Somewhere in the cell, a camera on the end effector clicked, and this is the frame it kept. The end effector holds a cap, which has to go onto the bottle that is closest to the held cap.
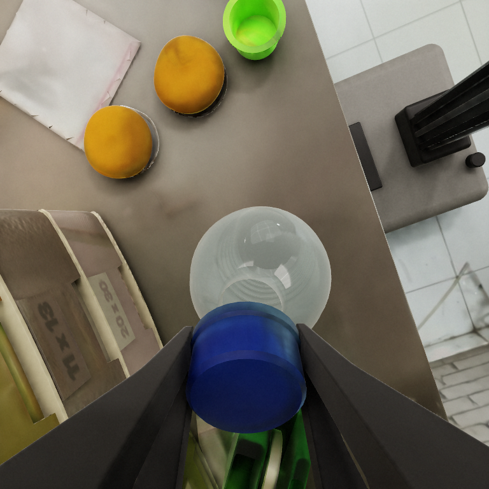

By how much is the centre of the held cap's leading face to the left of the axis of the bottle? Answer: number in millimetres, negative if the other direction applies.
-1.7

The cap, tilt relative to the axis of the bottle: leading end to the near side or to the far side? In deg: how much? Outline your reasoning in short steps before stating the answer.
If it were straight, the cap would be seen about 23° from end-on
It's seen about 45° from end-on
Its rear end leans 45 - 23 = 22° to the far side, so its leading end points to the near side
Final answer: 22° to the near side

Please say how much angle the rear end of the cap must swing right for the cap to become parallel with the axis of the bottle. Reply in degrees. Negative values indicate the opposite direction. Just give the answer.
-11

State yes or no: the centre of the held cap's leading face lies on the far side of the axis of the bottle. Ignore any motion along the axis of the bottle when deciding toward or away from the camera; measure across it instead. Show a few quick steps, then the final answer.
Leading end at (245, 345), bottle at (249, 311)
Gap along the axis ≈ 24.9 mm
Pushed straight on, it lands at (251, 320)
Its miss has a component of 8.8 px to the far side
Scale that way ≈ 2.43 px/mm
Offset = 8.8 / 2.43 = 3.6 mm
Final answer: yes

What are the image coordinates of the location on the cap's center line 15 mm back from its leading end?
(246, 383)

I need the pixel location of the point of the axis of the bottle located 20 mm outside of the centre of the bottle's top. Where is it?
(244, 328)

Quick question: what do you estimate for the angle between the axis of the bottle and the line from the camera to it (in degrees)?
17

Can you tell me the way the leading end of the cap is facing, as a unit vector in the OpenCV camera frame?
[0.00, -0.47, 0.88]

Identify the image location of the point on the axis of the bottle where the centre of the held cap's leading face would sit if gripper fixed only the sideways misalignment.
(243, 333)

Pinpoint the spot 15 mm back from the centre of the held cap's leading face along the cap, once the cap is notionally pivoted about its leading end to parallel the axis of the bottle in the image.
(240, 365)
